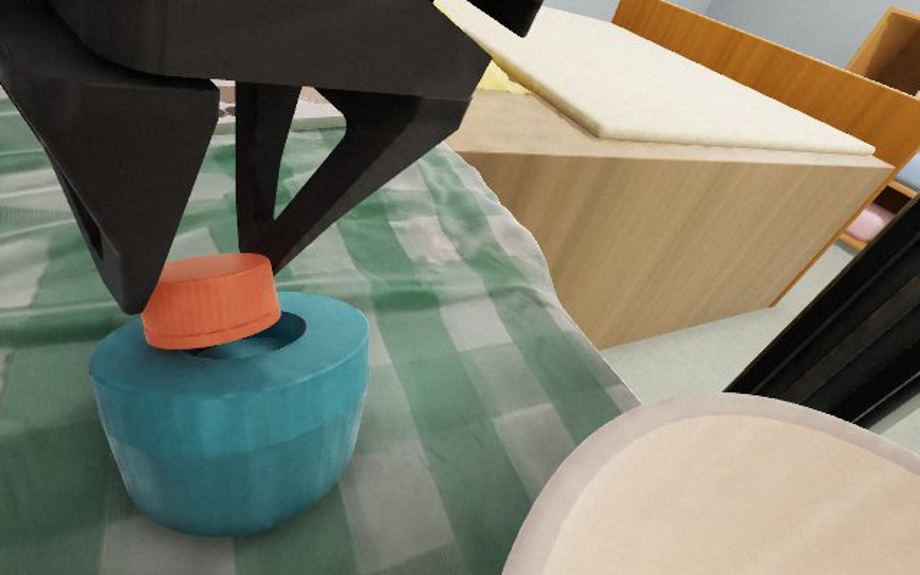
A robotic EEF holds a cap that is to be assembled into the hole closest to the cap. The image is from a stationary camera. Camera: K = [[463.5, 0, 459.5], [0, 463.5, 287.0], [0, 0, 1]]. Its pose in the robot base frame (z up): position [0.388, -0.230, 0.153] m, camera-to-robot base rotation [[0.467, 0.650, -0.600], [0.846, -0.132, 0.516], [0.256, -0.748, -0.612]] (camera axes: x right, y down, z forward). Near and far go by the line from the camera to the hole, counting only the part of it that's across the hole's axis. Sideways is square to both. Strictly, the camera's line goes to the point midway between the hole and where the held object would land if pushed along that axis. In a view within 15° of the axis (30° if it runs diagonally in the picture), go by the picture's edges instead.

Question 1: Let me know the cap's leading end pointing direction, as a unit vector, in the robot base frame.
[0.47, 0.07, -0.88]
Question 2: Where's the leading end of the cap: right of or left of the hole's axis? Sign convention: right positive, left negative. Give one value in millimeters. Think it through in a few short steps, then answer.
Leading end at (217, 323), hole at (243, 331)
Gap along the axis ≈ 3.5 mm
Pushed straight in, it lands at (218, 335)
Its miss has a component of 25.5 px left
Scale that way ≈ 3.99 px/mm
Offset = 25.5 / 3.99 = 6.4 mm
Final answer: -6.4
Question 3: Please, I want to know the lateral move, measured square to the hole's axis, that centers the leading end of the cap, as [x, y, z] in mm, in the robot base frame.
[-0.2, 6.4, -0.1]
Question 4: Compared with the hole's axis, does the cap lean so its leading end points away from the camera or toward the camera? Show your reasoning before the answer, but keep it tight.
Leading end at (217, 323)
10 mm back along its center line: (209, 289)
If it were straight, that would be at (212, 289)
The difference has a component of 0.8 px away from the camera
At about 1.14 px/mm, that's 0.8 / 1.14 = 0.7 mm
Its back end leans asin(0.7 / 10) = 4° that way, so its leading end points toward the camera
Final answer: toward
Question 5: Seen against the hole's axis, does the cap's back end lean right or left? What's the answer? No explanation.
left
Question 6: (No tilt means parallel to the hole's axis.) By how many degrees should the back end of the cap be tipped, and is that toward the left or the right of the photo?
4°, toward the right.
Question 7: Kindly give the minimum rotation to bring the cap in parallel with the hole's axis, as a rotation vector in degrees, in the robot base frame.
[-3, 4, -2]
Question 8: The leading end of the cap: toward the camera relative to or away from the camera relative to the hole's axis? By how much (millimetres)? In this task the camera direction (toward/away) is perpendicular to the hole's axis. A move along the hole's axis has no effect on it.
toward, 0.7 mm
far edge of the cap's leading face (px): (216, 307)
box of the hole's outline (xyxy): [174, 309, 306, 358]
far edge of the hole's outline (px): (240, 310)
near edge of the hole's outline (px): (248, 356)
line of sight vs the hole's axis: 67°
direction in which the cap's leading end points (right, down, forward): [0.05, 0.96, 0.29]
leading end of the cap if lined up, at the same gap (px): (242, 319)
